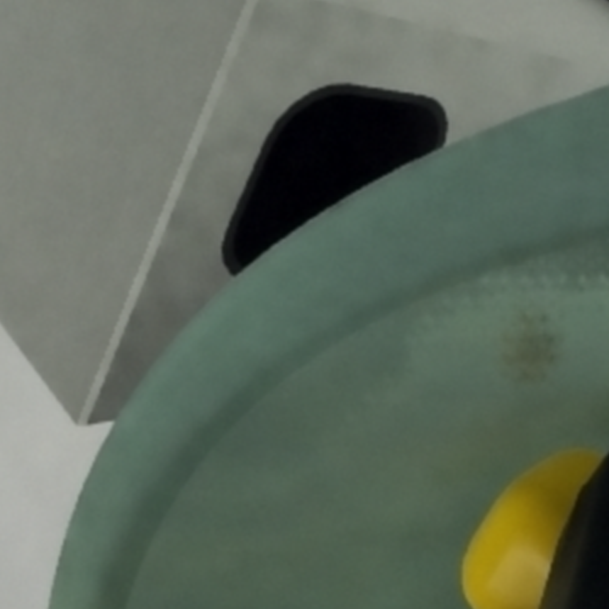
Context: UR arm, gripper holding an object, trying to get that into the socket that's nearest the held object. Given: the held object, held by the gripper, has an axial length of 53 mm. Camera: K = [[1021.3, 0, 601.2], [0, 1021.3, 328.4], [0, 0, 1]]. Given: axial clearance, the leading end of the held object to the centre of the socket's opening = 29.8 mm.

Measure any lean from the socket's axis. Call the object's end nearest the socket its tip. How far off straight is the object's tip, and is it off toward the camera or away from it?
8.1°, toward the camera
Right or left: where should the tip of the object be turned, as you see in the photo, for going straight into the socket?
right
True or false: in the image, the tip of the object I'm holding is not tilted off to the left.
False
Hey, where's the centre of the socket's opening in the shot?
(341, 189)
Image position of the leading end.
(507, 501)
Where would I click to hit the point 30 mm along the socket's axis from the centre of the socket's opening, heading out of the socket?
(590, 432)
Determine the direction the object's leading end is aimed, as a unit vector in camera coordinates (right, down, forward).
[-0.77, -0.60, 0.22]
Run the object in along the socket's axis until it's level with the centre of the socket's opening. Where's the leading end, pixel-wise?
(263, 243)
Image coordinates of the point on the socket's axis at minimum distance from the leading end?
(588, 430)
